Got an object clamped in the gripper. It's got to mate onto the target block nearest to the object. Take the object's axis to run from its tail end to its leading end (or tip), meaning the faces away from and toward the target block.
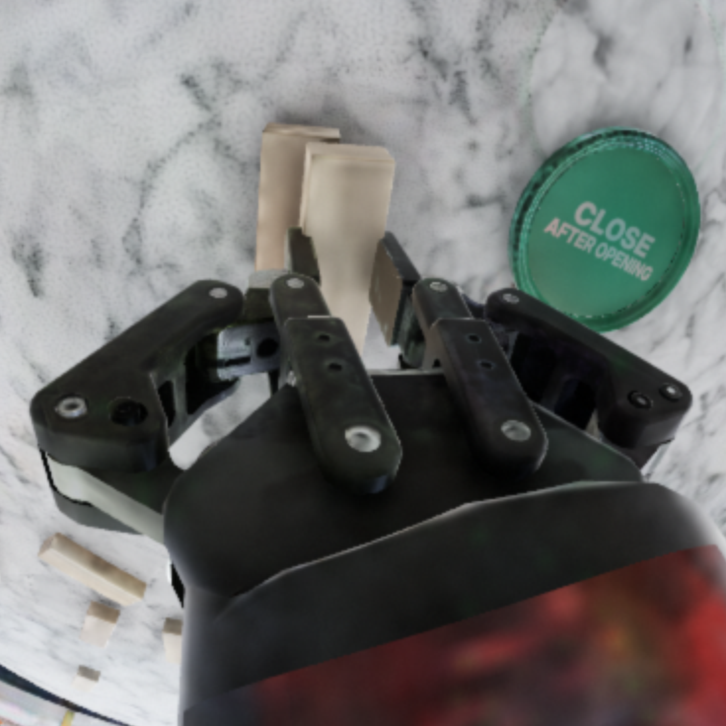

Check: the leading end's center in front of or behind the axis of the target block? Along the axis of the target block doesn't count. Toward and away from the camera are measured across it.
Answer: Behind
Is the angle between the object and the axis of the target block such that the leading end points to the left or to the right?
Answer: Left
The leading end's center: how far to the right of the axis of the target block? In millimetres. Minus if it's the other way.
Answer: +13.9
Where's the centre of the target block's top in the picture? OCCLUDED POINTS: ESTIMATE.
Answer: (292,242)
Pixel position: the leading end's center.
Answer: (333,251)
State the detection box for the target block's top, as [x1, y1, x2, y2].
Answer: [250, 130, 341, 337]
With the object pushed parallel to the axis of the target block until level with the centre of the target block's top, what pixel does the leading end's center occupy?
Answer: (333,248)
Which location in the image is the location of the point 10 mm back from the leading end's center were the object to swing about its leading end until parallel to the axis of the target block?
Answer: (333,265)
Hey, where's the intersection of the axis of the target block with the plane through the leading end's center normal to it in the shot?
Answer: (292,245)
